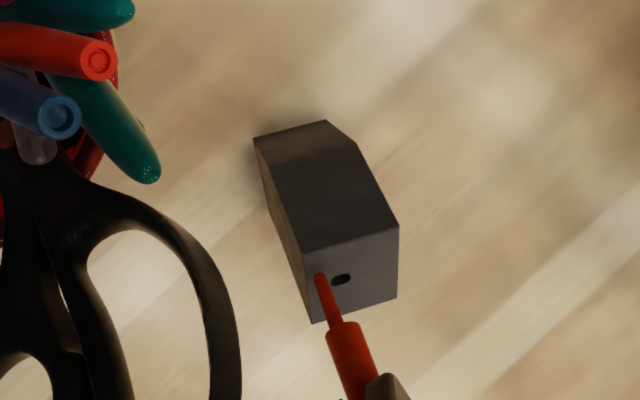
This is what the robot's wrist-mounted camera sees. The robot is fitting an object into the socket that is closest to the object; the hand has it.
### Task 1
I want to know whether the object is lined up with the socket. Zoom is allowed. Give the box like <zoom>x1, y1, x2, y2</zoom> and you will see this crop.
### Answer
<zoom>250, 240, 390, 380</zoom>
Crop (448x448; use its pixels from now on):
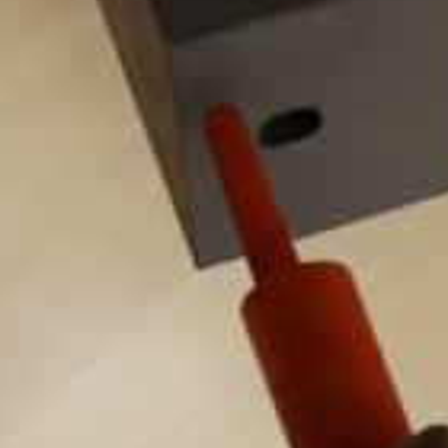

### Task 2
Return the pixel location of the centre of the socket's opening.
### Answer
[289, 127]

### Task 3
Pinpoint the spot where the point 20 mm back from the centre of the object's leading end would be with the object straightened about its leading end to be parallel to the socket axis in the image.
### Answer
[292, 297]

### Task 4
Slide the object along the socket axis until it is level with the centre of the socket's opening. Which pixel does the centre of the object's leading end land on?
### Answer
[211, 95]

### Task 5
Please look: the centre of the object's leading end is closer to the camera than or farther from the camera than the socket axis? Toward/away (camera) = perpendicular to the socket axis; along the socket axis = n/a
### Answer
closer

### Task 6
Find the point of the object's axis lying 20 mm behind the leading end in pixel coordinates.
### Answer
[287, 299]

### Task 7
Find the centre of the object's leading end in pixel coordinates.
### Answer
[217, 110]

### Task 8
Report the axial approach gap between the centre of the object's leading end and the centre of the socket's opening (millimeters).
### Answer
1.6

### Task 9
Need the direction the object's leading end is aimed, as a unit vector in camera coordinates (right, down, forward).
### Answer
[-0.29, -0.71, 0.65]

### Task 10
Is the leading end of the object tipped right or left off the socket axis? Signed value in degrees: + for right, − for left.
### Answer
+1

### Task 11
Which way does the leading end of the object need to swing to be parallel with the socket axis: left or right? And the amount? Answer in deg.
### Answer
1° left
